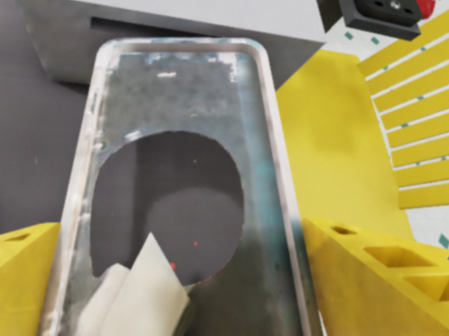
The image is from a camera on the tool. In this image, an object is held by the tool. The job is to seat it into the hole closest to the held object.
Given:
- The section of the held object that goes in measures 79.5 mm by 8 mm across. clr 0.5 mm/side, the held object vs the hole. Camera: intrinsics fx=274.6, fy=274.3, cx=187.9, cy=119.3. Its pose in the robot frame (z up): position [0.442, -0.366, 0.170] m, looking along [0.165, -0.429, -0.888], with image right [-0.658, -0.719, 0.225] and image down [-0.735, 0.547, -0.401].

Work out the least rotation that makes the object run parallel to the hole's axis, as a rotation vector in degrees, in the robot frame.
[-4, -4, 1]
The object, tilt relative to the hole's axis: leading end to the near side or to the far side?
far side
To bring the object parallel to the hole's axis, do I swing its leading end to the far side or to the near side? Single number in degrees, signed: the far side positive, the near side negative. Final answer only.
-6
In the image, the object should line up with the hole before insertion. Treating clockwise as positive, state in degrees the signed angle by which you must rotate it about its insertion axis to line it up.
+12°
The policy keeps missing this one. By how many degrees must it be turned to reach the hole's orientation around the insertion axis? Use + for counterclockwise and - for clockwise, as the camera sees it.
-12°
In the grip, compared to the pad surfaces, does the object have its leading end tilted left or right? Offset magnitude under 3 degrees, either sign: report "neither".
neither
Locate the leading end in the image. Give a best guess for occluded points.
[182, 43]
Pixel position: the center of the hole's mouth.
[171, 35]
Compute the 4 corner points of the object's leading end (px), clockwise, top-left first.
[112, 37], [252, 37], [249, 49], [115, 49]
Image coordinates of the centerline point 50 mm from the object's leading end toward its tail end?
[182, 132]
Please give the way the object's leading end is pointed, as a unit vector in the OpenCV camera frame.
[-0.01, -0.87, 0.50]
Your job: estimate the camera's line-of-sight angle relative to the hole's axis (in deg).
49 degrees
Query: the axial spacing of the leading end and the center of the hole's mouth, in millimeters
5.0 mm
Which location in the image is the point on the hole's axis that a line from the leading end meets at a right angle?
[171, 43]
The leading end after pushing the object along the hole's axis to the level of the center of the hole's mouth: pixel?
[182, 35]
